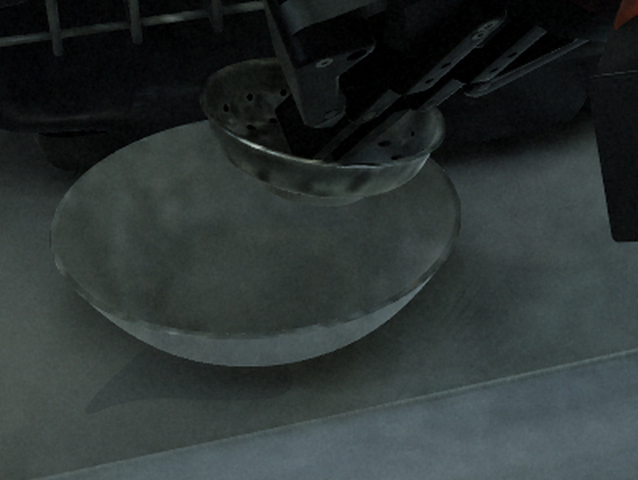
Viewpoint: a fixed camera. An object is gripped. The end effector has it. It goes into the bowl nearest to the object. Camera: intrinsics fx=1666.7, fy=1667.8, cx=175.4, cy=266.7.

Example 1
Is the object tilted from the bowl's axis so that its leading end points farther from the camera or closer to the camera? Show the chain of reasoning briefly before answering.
Leading end at [311, 178]
10 mm back along its center line: [315, 151]
If it were straight, that would be at [309, 152]
The difference has a component of 1.1 px farther from the camera
At about 1.57 px/mm, that's 1.1 / 1.57 = 0.7 mm
Its top leans asin(0.7 / 10) = 4° that way, so its leading end points closer to the camera
Answer: Closer

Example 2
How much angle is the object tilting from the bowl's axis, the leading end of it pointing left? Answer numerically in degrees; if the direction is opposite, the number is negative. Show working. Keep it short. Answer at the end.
Leading end at [311, 178]
10 mm back along its center line: [315, 151]
If it were straight, that would be at [309, 152]
The difference has a component of 6.3 px right
At about 3.08 px/mm, that's 6.3 / 3.08 = 2.0 mm
Its top leans asin(2.0 / 10) = 12° that way, so its leading end points left
Answer: 12

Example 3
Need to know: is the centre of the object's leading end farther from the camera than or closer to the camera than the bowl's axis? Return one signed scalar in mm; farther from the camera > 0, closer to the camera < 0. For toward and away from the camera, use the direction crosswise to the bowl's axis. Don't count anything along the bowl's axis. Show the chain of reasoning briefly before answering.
Leading end at [311, 178], bowl at [255, 215]
Gap along the axis ≈ 14.0 mm
Pushed straight in, it lands at [313, 214]
Its miss has a component of 3.1 px closer to the camera
Scale that way ≈ 1.62 px/mm
Offset = 3.1 / 1.62 = 1.9 mm
Answer: -1.9

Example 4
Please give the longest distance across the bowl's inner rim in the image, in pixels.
393 px

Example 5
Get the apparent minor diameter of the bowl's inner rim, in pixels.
213 px

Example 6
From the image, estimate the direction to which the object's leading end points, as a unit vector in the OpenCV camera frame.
[-0.11, 0.86, 0.50]

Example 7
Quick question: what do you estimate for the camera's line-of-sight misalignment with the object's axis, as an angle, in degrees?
64°
